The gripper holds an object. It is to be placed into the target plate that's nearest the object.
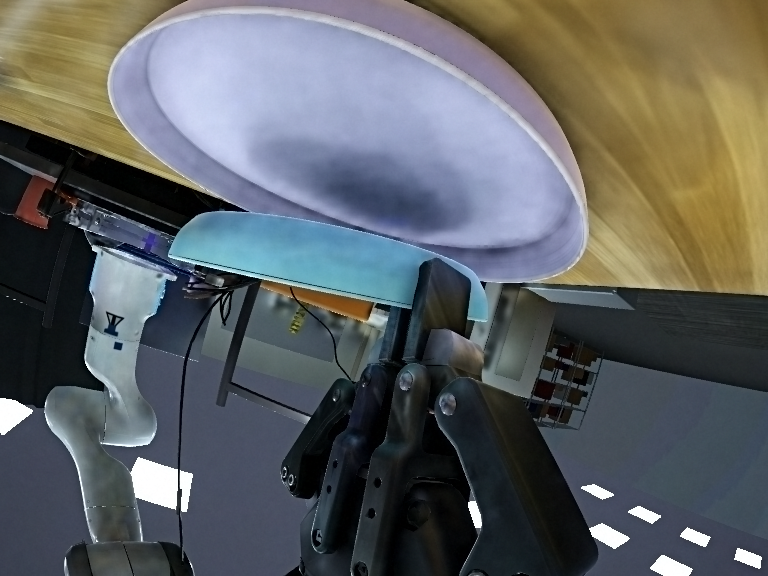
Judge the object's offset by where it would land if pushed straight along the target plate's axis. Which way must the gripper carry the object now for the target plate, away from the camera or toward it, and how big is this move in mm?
Toward the camera, 27.9 mm.

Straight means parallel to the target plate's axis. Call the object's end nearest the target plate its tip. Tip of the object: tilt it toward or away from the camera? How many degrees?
Away, 2°

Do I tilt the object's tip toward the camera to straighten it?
No.

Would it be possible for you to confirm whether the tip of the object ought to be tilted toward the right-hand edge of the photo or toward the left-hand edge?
It ought to be tilted toward the right-hand edge.

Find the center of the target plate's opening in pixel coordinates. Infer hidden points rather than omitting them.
(328, 203)

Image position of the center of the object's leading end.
(335, 250)

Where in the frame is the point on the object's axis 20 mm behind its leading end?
(328, 283)

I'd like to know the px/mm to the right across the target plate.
1.9

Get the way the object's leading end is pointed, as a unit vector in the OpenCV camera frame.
[0.20, -0.98, 0.03]

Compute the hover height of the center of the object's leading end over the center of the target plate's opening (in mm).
17.6 mm

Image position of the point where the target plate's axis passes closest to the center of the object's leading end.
(316, 234)

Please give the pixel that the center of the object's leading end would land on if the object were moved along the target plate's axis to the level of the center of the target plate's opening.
(345, 222)

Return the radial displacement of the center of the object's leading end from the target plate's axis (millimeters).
30.6 mm
